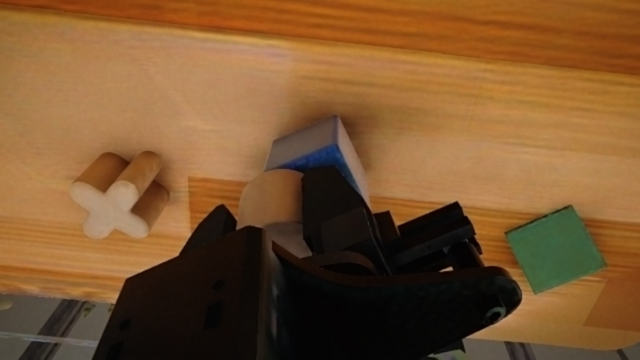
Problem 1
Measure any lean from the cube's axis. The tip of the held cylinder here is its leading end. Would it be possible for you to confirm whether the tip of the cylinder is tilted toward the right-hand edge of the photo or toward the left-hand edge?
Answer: It is tilted toward the left-hand edge.
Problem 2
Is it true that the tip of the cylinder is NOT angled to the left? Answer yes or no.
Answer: no
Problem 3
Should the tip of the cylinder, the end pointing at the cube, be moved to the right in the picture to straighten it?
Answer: Yes
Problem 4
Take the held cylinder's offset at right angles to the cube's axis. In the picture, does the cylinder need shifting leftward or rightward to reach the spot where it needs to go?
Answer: It needs shifting rightward.
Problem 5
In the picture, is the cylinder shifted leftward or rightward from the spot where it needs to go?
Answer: It's shifted leftward.
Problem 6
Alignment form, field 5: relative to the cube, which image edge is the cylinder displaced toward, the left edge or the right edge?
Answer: Left edge
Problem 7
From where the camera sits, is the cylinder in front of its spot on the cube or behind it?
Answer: behind
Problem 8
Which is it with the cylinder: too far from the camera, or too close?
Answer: Too far from the camera, 3.9 mm.
